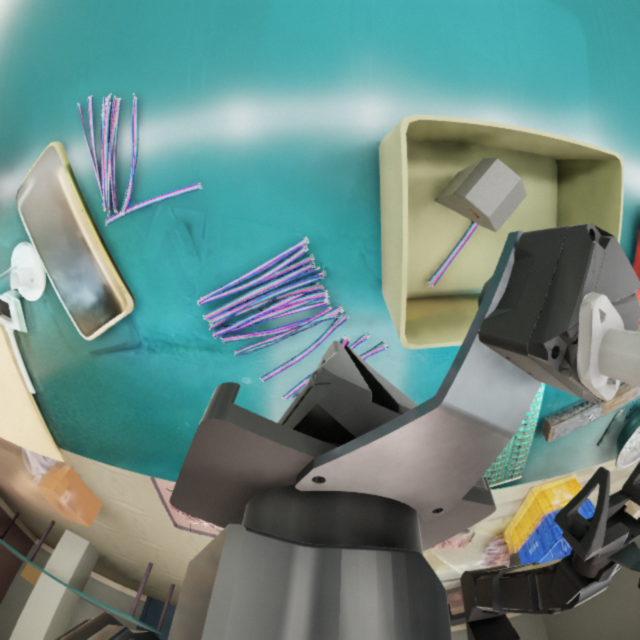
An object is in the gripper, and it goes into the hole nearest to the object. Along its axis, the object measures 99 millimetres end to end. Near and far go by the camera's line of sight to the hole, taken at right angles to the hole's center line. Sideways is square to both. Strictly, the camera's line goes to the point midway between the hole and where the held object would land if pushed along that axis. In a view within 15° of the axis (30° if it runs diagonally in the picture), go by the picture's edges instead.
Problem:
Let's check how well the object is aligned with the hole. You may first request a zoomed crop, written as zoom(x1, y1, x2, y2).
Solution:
zoom(300, 130, 540, 370)
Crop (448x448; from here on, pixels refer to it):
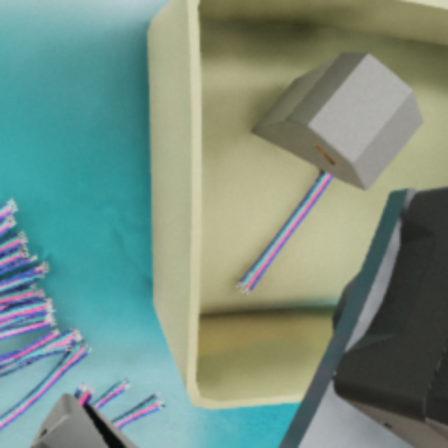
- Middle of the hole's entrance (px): (325, 155)
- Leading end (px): (88, 386)
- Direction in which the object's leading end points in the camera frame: [0.50, -0.84, -0.21]
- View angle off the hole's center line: 77°
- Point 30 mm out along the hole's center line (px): (259, 232)
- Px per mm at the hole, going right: 3.6
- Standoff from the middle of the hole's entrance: 96 mm
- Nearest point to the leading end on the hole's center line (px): (110, 395)
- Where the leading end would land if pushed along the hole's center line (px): (310, 134)

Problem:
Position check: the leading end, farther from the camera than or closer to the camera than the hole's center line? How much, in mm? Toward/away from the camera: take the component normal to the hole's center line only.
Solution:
Can't tell exactly from this view: somewhere between 15 mm closer and 4 mm closer. I'd look again from closer, or from another side.

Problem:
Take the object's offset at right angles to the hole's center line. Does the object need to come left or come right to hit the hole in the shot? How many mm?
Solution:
Right, 7 mm

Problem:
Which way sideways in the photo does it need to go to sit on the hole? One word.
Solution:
right

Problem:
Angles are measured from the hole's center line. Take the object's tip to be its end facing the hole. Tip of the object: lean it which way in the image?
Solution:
Right

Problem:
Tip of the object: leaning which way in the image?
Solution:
Left
